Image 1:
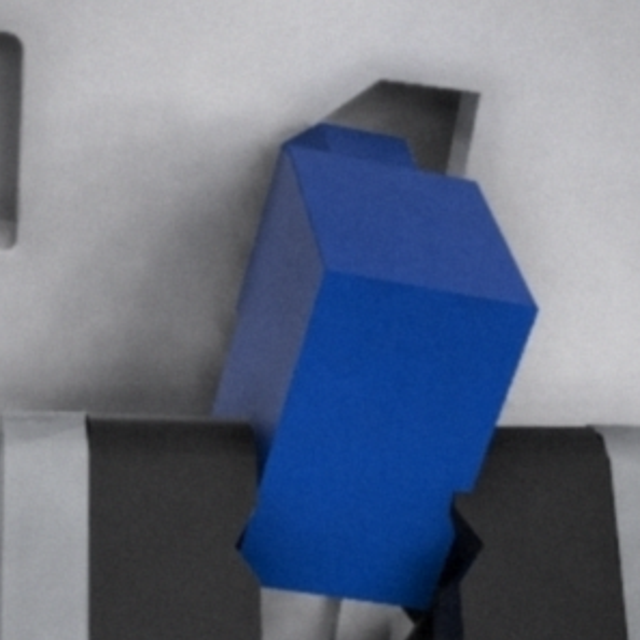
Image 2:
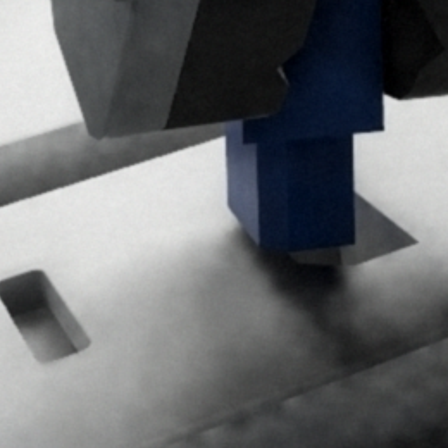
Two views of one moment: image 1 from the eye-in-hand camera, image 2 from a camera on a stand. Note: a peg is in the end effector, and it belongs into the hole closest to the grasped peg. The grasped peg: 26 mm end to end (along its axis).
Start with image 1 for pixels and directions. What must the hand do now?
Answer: Swing the peg's rear end 10° left and 5° away from the camera, pivoting on its leading end. Move the peg 4.3 mm right and 1.5 mm towards the camera. Then guide it straight in.
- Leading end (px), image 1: (315, 238)
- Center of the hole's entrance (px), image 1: (381, 207)
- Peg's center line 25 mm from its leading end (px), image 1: (375, 437)
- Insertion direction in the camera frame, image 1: [0.07, -0.61, 0.79]
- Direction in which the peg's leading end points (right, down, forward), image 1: [-0.12, -0.54, 0.83]
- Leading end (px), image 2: (286, 221)
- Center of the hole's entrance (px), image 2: (322, 220)
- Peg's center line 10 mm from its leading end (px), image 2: (283, 113)
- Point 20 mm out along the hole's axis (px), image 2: (291, 18)
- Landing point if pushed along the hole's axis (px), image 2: (289, 242)
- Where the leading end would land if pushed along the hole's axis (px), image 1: (316, 222)
